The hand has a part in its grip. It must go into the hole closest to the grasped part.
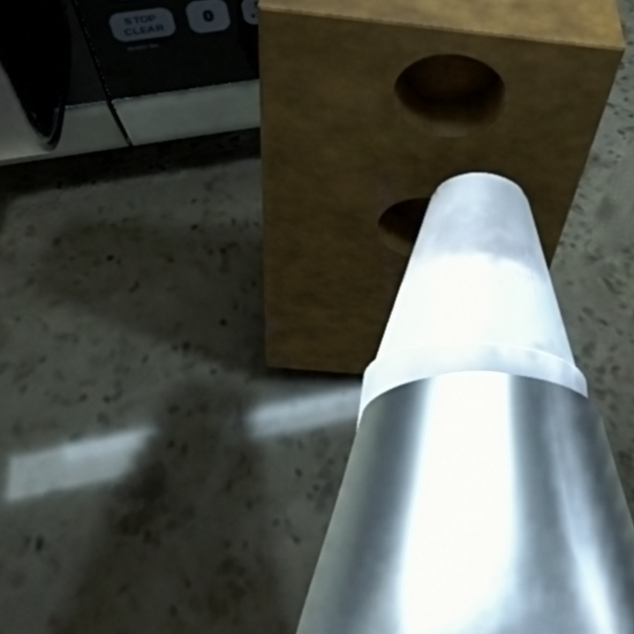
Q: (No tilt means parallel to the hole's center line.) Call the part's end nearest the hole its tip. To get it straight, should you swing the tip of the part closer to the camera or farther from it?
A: farther

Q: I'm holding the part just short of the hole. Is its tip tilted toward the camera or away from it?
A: Toward the camera.

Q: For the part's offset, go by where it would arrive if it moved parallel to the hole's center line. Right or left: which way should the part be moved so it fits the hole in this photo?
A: left

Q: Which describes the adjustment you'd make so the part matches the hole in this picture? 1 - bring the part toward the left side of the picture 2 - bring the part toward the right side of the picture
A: 1

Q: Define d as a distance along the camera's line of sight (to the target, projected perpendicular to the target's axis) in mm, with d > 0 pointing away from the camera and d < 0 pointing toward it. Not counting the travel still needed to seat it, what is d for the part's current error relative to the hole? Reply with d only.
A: 4
